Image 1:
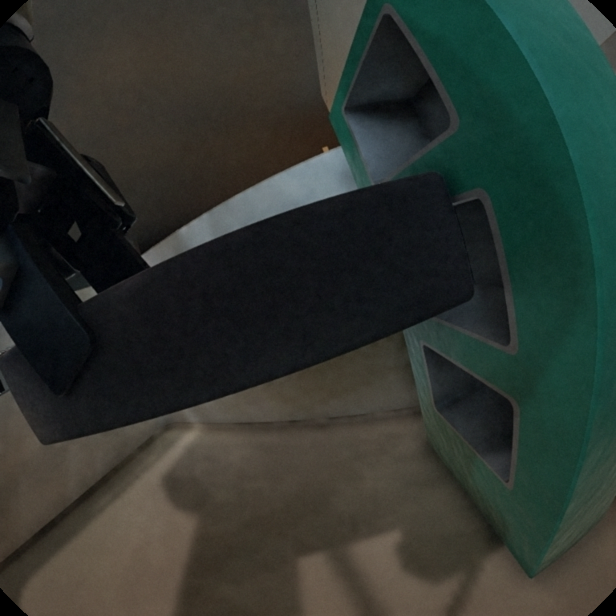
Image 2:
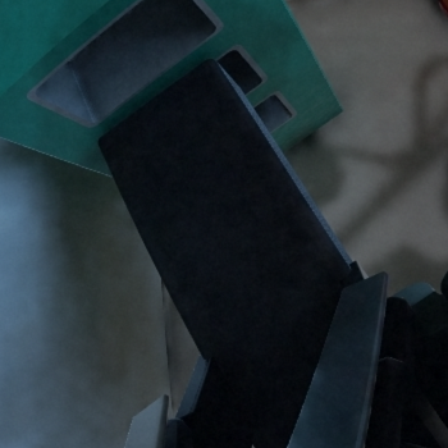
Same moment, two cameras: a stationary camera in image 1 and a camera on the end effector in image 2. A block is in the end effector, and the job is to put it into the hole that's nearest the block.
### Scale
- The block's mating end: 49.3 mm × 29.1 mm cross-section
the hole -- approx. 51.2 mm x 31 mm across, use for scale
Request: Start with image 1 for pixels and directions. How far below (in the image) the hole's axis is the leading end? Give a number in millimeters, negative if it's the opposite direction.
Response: -10

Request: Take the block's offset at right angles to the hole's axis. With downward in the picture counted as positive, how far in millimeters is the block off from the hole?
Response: -10 mm

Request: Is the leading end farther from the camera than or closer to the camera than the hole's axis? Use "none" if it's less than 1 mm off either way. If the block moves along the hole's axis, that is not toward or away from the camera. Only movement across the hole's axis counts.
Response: farther

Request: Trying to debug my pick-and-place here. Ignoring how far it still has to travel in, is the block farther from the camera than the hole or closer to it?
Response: Farther

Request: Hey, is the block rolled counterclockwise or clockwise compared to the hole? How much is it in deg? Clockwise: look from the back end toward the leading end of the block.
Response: clockwise, 2°

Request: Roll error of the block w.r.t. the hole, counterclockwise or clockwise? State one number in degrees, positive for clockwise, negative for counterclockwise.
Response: 2

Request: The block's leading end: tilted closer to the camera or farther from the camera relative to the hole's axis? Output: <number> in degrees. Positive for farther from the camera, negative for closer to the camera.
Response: 0

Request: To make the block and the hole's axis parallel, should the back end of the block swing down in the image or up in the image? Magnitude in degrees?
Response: up, 1°

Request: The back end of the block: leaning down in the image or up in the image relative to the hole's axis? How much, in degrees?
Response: down, 1°

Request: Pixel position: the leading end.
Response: (415, 237)

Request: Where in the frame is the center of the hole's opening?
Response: (437, 269)

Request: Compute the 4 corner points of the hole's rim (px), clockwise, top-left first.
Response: (388, 224), (480, 194), (511, 349), (413, 308)

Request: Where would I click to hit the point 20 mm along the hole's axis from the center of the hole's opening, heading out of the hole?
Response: (370, 294)

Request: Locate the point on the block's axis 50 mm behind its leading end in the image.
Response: (244, 299)

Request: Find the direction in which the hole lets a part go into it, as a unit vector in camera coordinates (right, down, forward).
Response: [0.94, -0.34, 0.01]

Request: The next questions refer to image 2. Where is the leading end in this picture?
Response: (168, 110)

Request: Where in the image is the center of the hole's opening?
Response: (193, 106)

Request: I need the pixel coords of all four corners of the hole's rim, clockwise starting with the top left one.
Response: (117, 135), (234, 47), (263, 81), (160, 155)

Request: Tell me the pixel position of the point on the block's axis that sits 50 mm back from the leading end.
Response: (236, 230)

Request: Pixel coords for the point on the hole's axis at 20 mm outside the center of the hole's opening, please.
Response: (218, 149)

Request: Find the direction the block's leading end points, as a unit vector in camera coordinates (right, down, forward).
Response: [-0.49, -0.79, 0.38]

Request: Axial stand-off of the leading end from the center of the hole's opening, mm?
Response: 1 mm

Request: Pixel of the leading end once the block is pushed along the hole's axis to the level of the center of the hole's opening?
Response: (167, 108)

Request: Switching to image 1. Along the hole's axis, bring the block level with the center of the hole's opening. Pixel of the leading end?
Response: (417, 236)
